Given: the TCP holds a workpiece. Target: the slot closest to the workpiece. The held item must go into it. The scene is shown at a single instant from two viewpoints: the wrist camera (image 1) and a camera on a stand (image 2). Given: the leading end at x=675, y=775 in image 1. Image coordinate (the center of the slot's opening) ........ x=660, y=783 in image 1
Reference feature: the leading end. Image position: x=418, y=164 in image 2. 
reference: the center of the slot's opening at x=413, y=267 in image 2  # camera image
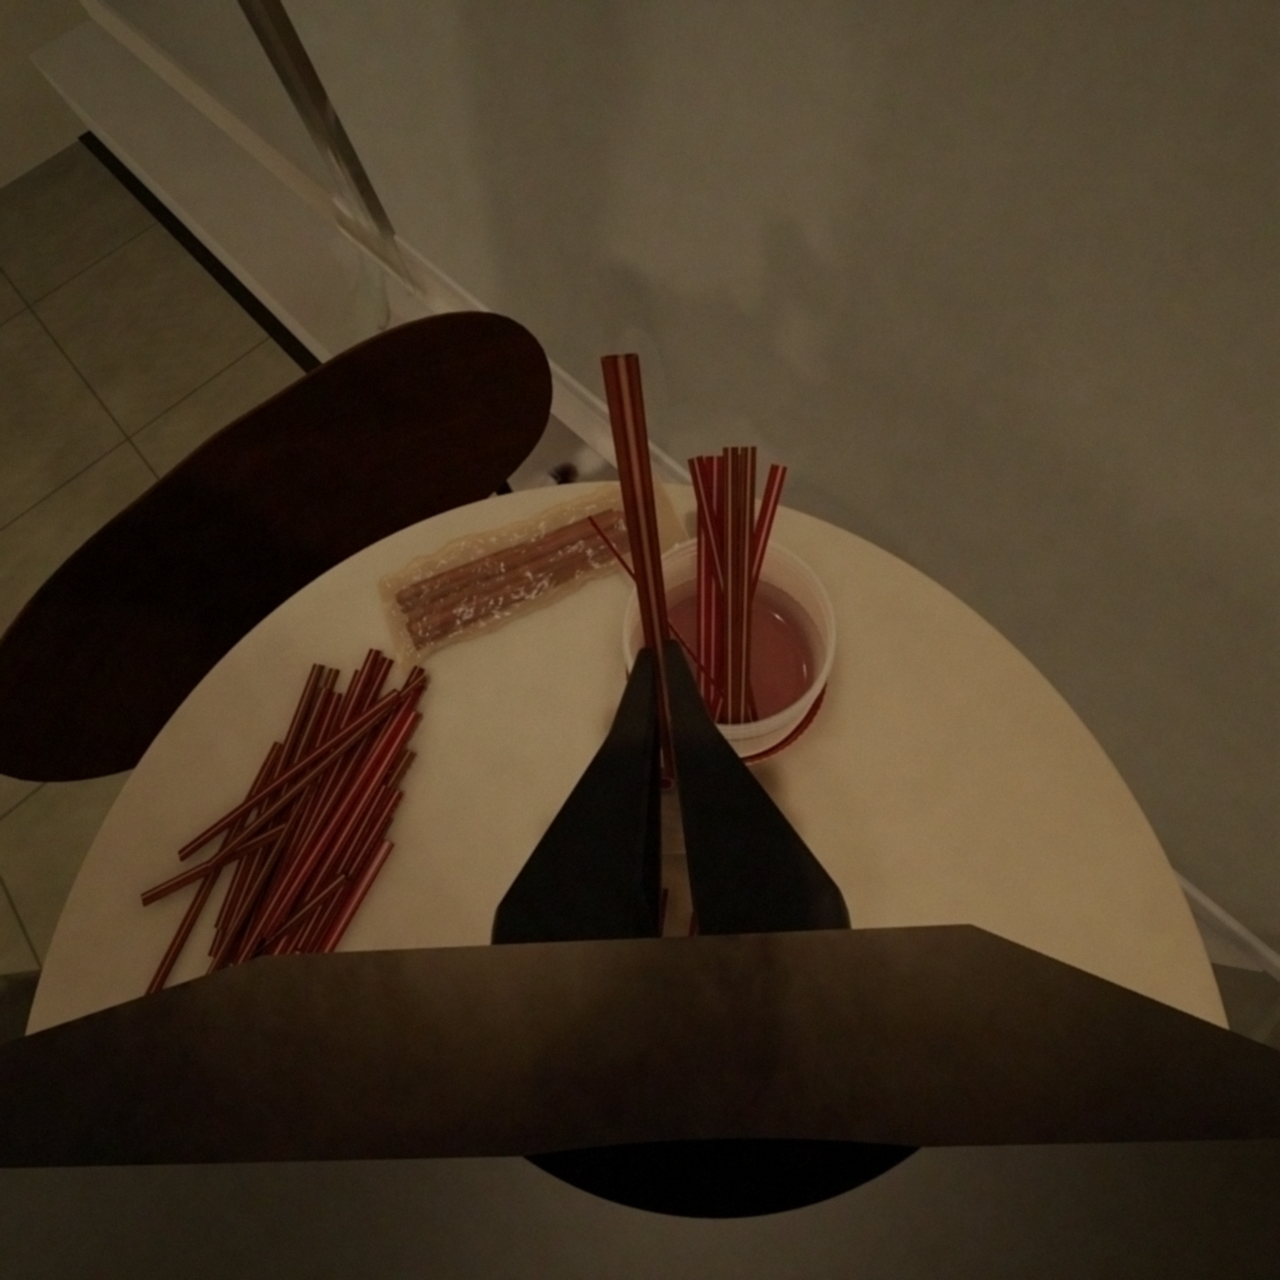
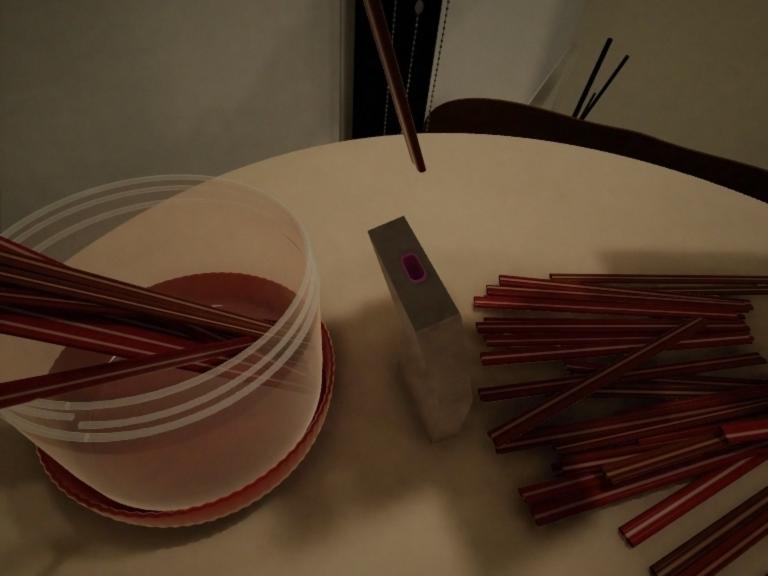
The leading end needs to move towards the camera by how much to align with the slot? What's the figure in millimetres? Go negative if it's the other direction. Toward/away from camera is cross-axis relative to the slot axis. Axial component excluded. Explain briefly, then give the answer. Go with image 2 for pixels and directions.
Image 2: leading end at x=418, y=164, slot at x=413, y=267
Image 1: leading end at x=675, y=775, slot at x=660, y=783
Let g be the gap along the axis, d the offset away from image 2's camera, and s the offset to the right in image 2
s ≈ 6.1 mm
In image 2 it looks 20.5 mm out along the axis: 0.63 g + 0.77 d - 0.04 s = 20.5
In image 1 it looks 1.3 mm out along the axis: 0.45 g - 0.4 d - 0.8 s = 1.3
Solving: g = 21.8 mm, d = 9.1 mm
Answer: 9.1
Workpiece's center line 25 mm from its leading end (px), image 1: x=669, y=728
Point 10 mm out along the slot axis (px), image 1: x=656, y=770
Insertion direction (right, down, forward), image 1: [0.13, 0.63, 0.77]
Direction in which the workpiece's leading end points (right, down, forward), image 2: [0.29, 0.55, 0.78]
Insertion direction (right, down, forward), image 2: [0.22, 0.57, 0.79]
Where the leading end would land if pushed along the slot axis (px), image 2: x=431, y=234
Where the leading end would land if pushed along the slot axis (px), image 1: x=681, y=805

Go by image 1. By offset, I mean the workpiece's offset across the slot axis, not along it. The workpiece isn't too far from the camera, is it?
No, it isn't.

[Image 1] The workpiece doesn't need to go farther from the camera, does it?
Yes, it does.
